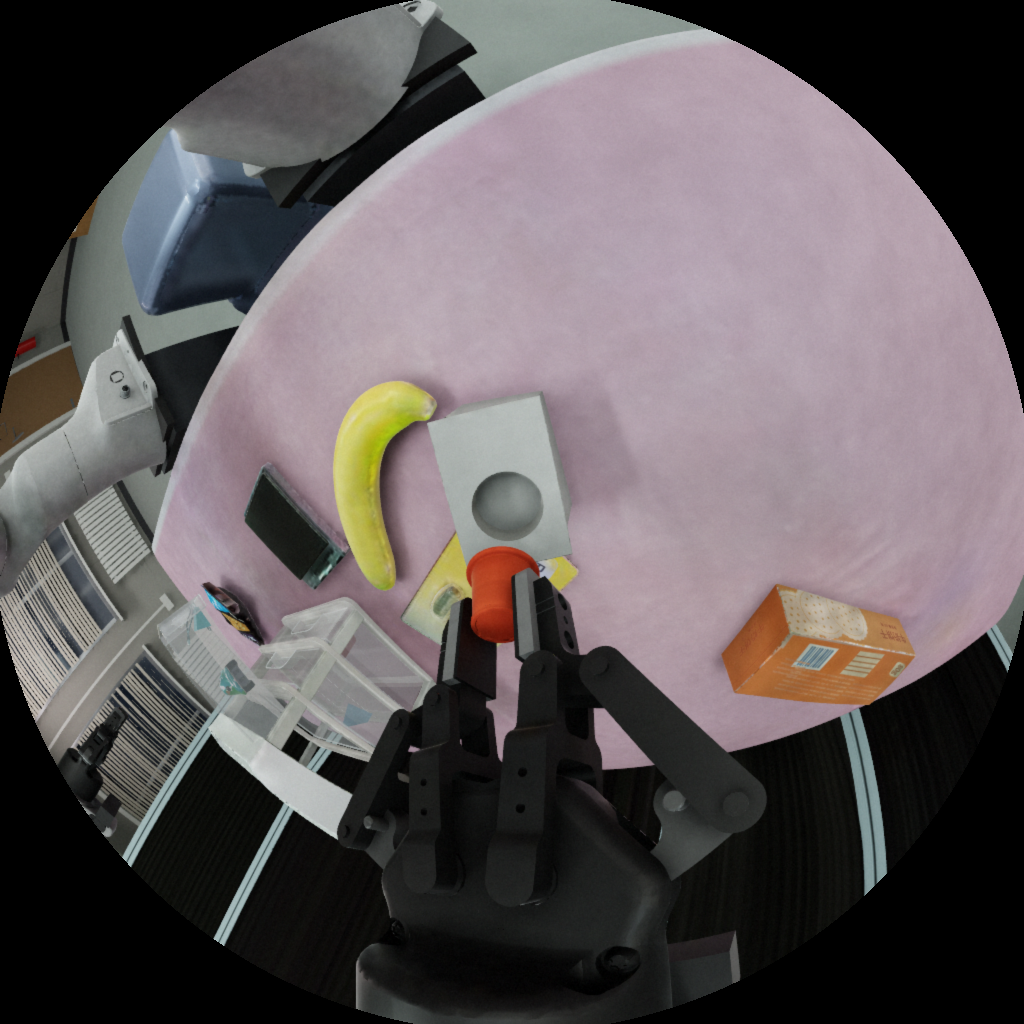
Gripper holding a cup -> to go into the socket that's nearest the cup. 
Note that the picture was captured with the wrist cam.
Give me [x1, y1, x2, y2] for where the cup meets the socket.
[360, 390, 640, 670]
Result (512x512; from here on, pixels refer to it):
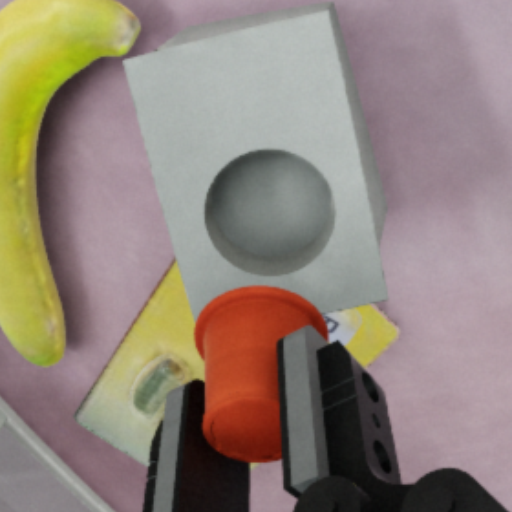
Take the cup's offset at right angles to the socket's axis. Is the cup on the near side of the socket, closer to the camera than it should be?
No
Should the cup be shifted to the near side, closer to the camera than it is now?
Yes
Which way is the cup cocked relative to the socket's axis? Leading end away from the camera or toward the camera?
Toward
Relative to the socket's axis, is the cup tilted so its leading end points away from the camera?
No
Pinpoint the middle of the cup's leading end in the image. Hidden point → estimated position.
[261, 335]
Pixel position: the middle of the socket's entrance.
[269, 214]
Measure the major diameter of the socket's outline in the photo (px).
131 px
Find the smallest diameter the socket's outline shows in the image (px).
126 px
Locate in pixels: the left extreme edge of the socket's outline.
[204, 209]
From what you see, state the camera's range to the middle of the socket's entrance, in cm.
17.2 cm
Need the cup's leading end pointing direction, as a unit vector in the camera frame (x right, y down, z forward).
[0.02, -0.56, 0.83]
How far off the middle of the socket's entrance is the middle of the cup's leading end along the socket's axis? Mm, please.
Can't tell exactly when looking along the axis: probably 23 to 42 mm. A look from the side would settle it.
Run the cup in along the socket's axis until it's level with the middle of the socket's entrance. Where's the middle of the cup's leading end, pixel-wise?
[264, 291]
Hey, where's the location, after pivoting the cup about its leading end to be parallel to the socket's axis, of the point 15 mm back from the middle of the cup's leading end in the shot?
[259, 366]
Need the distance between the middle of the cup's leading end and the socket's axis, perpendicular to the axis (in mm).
21.8 mm
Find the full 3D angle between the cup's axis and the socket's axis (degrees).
18 degrees
